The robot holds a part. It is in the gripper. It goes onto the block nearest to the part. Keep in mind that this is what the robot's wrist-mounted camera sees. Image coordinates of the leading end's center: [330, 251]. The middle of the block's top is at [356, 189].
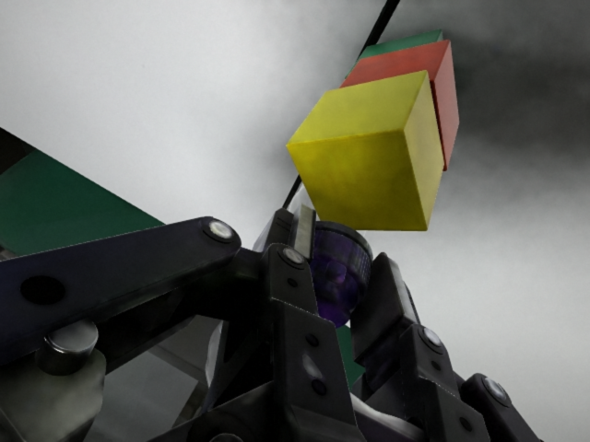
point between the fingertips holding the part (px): [332, 251]
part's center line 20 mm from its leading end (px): [318, 293]
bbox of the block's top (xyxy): [284, 128, 428, 232]
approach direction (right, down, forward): [0.40, -0.68, 0.62]
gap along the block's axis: 30.7 mm
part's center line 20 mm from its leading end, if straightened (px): [310, 294]
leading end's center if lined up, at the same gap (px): [331, 241]
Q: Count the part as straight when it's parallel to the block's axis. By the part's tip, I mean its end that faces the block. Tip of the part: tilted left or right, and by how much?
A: Left by 6°
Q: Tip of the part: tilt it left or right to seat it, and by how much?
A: Right by 6°
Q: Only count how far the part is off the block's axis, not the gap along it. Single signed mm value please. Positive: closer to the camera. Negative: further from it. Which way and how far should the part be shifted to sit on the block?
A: 6.1
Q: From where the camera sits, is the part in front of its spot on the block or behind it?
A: behind
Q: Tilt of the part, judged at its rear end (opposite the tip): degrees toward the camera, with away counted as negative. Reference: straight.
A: 7°
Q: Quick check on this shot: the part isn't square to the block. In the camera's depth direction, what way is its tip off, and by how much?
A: Away from the camera, 7°
